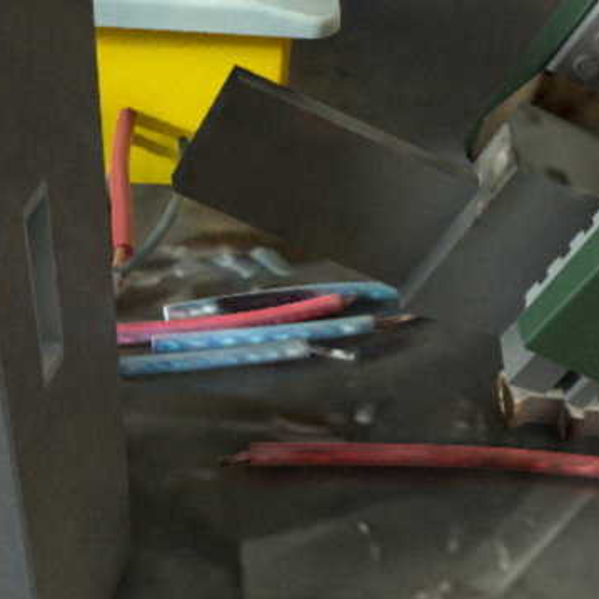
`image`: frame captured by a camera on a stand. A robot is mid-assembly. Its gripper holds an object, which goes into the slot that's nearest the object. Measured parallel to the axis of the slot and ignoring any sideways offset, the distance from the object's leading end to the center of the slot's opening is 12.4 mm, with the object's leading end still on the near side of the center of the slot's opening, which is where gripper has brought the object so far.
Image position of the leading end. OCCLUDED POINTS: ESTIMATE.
(200, 129)
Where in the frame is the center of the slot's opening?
(45, 288)
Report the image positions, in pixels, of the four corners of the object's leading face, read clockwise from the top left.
(235, 63), (233, 77), (168, 190), (170, 176)
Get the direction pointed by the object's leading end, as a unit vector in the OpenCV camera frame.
[-0.83, -0.31, -0.46]
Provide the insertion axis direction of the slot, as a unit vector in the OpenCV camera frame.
[-0.98, -0.18, -0.04]
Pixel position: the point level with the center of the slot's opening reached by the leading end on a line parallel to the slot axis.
(89, 108)
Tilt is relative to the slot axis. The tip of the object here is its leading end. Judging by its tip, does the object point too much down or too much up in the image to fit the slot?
up
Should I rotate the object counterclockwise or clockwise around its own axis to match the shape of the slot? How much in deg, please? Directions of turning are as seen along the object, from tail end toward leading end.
Clockwise, 5 degrees
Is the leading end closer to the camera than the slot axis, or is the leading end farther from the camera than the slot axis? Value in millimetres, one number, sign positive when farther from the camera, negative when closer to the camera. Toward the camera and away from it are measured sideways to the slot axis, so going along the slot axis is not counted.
4.5
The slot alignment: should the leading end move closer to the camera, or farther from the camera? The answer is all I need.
Closer
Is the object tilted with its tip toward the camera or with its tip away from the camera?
It's tilted 25° with its tip toward the camera.
